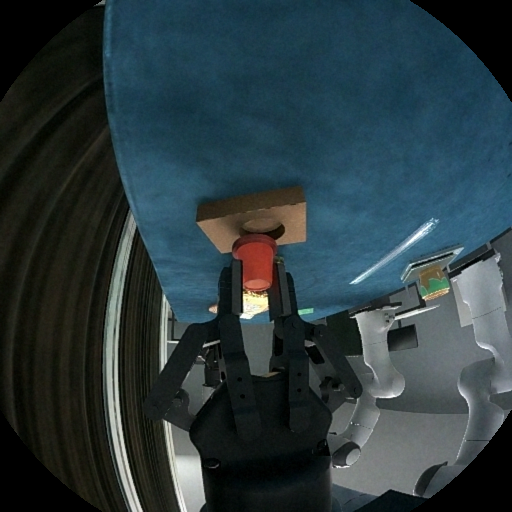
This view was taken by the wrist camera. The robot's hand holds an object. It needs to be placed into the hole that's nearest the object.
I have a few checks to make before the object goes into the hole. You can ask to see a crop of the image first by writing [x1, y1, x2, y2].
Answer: [190, 200, 290, 300]
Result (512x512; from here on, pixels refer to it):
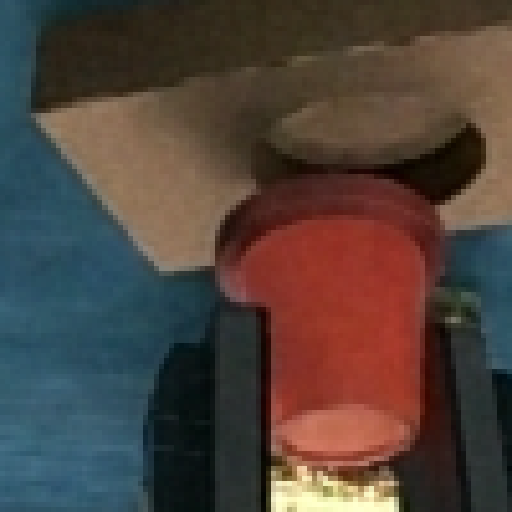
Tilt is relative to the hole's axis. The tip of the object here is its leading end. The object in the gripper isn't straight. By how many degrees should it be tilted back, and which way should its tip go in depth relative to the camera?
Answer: 6.0°, tip toward the camera
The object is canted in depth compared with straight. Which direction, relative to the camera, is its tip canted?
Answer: Away from the camera
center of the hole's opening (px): [368, 164]
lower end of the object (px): [329, 241]
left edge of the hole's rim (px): [250, 172]
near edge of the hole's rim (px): [366, 94]
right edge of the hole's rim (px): [487, 157]
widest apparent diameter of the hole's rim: 238 px
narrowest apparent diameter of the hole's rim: 126 px
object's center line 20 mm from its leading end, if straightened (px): [337, 371]
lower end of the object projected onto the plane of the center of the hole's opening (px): [325, 166]
